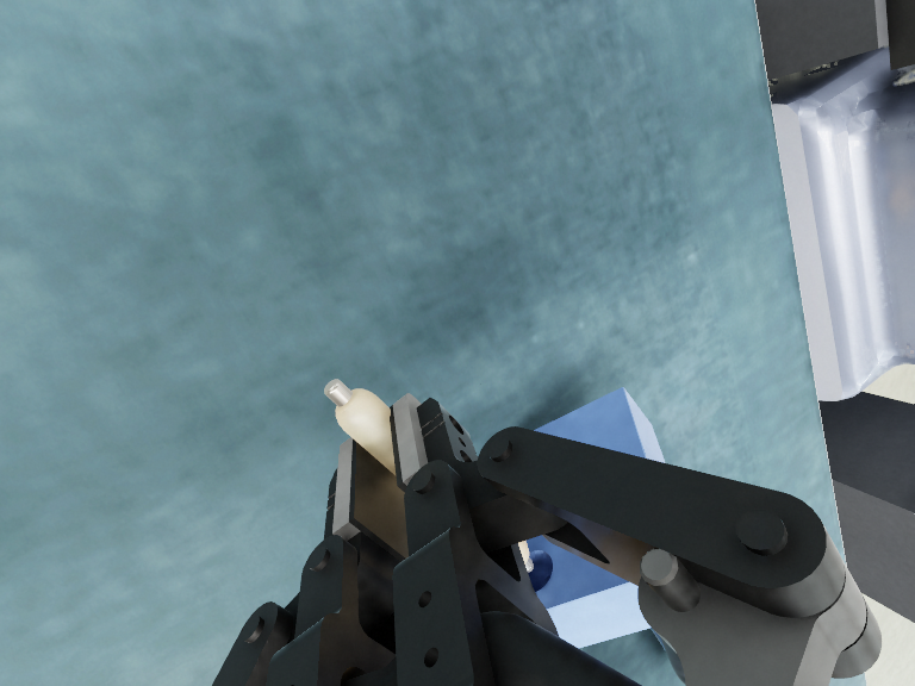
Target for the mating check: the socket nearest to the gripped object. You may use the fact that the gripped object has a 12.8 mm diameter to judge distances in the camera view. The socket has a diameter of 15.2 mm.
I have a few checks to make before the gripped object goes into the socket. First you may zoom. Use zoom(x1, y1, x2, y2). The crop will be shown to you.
zoom(480, 510, 600, 630)
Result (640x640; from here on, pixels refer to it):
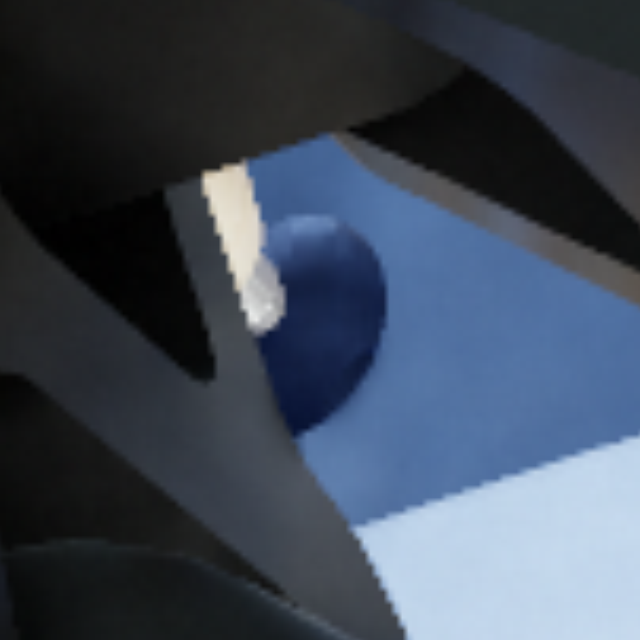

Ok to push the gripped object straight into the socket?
Yes. It's lined up and straight, so slide it straight in.

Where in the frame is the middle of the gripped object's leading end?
[265, 310]

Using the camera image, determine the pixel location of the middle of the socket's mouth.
[286, 326]

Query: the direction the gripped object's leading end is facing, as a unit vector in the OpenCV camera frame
[0.60, 0.68, 0.43]

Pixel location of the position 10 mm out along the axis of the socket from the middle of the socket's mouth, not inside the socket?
[201, 248]

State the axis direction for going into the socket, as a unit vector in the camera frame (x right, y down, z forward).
[0.61, 0.68, 0.41]

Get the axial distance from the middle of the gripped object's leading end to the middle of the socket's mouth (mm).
2.9

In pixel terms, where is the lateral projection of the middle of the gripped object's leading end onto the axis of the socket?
[262, 304]

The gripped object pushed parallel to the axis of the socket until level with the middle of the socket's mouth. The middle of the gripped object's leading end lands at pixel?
[289, 332]
